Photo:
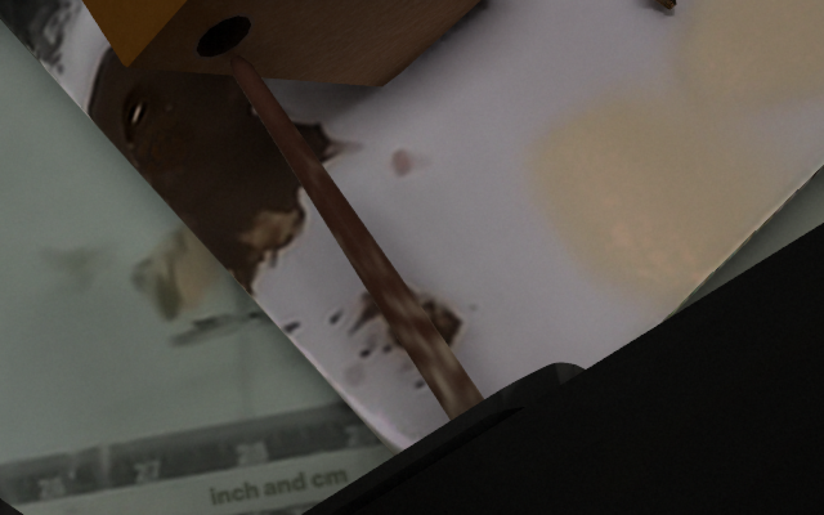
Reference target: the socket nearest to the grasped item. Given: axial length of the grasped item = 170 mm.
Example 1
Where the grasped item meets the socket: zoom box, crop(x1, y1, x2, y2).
crop(150, 0, 390, 240)
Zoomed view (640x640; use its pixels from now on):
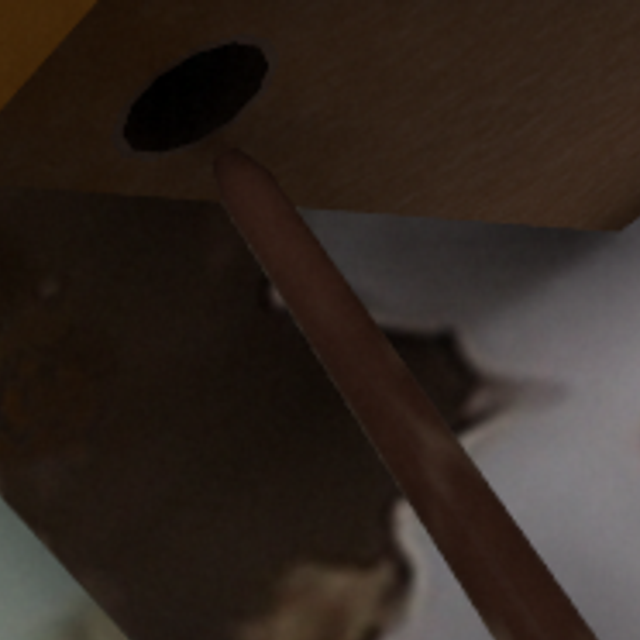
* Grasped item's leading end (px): (225, 156)
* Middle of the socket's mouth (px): (196, 99)
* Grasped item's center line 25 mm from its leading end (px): (478, 539)
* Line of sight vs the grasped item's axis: 70 deg
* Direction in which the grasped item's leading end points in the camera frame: [-0.55, -0.83, 0.07]
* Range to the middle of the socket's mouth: 12.9 cm
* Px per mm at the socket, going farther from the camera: 9.0

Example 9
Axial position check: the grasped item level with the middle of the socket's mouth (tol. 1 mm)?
Yes
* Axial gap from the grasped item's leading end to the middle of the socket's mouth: 0.08 cm
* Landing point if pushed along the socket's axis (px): (217, 145)
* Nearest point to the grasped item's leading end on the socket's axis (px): (204, 110)

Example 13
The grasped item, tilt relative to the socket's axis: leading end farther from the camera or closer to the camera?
Closer

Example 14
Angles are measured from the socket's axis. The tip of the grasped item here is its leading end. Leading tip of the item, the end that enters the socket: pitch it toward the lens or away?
Away

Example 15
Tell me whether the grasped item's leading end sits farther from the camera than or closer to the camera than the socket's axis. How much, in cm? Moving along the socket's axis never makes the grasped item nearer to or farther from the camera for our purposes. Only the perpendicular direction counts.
Farther, 0.59 cm

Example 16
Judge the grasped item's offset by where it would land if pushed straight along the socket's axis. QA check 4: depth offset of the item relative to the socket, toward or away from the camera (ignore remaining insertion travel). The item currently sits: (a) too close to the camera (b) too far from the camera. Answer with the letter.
b
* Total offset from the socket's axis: 0.59 cm
